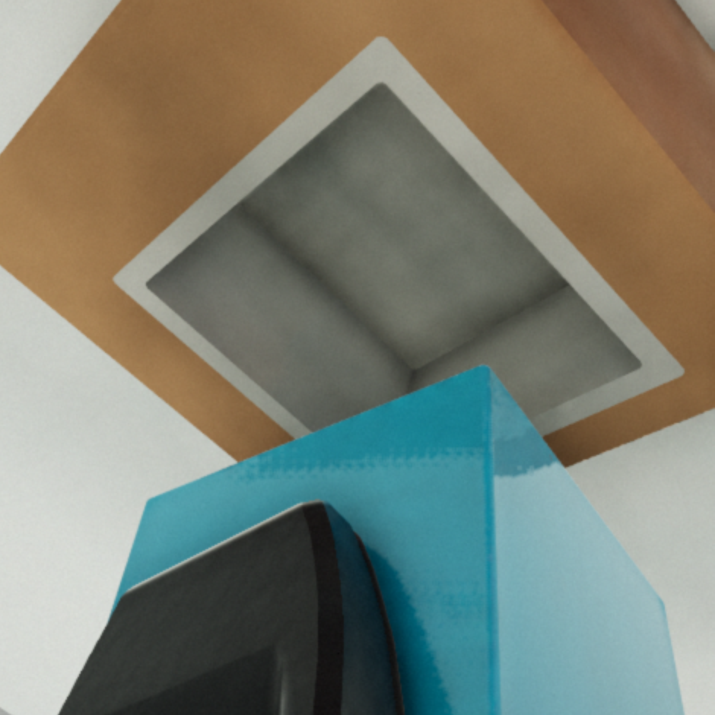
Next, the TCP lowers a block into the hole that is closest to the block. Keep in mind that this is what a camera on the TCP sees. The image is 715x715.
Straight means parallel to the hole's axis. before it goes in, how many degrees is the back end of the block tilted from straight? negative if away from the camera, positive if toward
+2°
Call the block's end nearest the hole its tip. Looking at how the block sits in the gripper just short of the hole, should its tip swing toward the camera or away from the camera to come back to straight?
Its tip should swing 2° toward the camera.
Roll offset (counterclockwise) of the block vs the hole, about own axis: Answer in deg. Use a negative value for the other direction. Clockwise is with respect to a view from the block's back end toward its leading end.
-12
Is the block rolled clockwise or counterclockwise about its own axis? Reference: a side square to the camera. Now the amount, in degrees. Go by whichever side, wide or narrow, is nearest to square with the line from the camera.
counterclockwise, 33°
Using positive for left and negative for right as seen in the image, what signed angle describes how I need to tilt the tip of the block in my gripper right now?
-10°
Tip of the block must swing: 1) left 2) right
2
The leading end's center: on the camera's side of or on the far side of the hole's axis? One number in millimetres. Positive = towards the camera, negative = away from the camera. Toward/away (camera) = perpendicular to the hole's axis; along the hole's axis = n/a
-11.2
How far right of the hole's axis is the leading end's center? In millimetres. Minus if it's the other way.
10.5
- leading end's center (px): (408, 549)
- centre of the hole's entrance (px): (378, 322)
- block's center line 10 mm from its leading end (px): (403, 634)
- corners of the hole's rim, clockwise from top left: (143, 284), (381, 78), (645, 366), (376, 488)
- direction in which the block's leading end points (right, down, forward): [0.11, -0.68, 0.73]
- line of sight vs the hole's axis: 42°
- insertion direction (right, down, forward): [0.28, -0.66, 0.70]
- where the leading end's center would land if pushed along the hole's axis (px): (444, 417)
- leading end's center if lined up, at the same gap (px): (329, 450)
